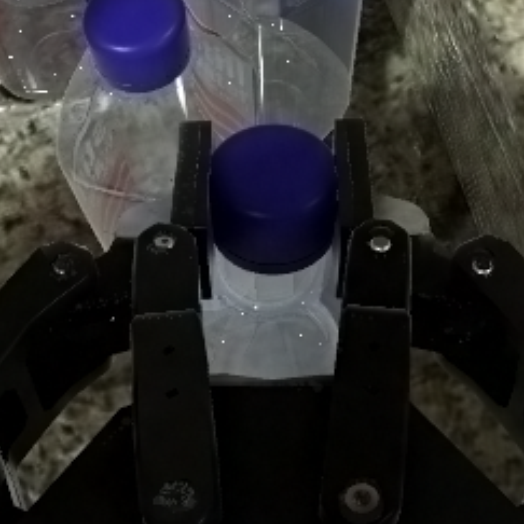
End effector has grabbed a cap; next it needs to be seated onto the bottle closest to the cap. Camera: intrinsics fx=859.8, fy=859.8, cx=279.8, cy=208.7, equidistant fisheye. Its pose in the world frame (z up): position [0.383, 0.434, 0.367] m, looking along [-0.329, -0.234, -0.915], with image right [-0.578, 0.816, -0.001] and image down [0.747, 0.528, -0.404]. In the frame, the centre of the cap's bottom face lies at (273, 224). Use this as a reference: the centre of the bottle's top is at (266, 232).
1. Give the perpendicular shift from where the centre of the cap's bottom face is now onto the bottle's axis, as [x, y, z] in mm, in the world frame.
[0.6, -1.8, 0.0]

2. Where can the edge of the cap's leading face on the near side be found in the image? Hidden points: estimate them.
(275, 276)

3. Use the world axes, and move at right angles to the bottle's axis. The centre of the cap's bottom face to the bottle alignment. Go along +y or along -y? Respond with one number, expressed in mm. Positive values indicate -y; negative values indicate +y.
1.8

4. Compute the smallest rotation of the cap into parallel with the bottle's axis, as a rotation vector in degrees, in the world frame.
[-10, 13, 0]

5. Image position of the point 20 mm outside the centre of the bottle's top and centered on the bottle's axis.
(265, 197)

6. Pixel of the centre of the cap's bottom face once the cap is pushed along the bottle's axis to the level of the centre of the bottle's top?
(274, 234)

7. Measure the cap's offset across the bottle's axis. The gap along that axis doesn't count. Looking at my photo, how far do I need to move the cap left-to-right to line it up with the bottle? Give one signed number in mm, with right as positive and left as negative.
-1.8 mm

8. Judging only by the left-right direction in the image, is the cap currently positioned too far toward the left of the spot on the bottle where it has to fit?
No

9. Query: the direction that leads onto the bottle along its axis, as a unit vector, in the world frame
[0.00, 0.00, -1.00]

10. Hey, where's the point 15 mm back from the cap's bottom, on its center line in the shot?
(272, 181)

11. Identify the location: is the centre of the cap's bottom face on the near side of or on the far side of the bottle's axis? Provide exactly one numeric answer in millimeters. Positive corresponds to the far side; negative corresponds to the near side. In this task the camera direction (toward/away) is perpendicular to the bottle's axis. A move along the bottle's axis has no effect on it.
-0.5

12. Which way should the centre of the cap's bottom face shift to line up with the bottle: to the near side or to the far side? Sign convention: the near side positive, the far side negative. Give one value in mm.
-0.5

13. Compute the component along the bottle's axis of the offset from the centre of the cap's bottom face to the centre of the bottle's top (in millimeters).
6.2

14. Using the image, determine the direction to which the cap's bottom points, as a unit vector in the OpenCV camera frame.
[0.01, 0.64, 0.77]

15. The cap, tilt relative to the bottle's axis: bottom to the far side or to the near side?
near side

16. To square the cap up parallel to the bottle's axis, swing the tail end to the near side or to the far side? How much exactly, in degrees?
15.9° to the near side
